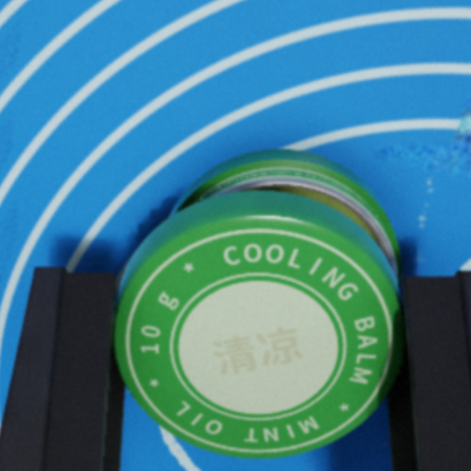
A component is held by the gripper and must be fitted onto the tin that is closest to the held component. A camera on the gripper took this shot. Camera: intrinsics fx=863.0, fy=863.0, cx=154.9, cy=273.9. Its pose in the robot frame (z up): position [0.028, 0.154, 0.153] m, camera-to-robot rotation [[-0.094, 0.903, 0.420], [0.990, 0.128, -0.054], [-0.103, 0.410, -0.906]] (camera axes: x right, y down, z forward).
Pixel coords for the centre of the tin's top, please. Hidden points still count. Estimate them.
x=278, y=290
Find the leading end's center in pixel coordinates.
x=256, y=320
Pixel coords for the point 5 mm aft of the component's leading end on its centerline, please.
x=256, y=336
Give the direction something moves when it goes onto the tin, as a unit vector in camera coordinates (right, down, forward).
[0.10, -0.41, 0.91]
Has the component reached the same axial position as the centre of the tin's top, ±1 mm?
No
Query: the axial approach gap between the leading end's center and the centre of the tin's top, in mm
10.9 mm
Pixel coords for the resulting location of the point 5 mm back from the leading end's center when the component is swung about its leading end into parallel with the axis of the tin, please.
x=256, y=334
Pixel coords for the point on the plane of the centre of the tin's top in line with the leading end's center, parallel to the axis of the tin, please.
x=256, y=291
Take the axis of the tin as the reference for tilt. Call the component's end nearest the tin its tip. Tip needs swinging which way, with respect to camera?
Away from the camera.
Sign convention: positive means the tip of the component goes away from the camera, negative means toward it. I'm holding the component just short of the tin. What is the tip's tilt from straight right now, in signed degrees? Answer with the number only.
-4
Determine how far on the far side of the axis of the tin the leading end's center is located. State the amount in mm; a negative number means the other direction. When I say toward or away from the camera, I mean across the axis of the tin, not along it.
0.1
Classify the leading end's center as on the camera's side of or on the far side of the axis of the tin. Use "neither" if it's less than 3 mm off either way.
neither
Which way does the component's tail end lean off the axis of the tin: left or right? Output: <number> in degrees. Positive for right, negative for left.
1
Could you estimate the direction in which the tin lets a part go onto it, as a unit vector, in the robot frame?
[0.00, 0.00, -1.00]
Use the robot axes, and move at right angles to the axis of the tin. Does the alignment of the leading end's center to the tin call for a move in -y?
No
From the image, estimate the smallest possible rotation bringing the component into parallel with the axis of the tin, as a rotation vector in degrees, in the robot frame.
[1, -4, 0]
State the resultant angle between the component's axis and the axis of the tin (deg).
4 deg
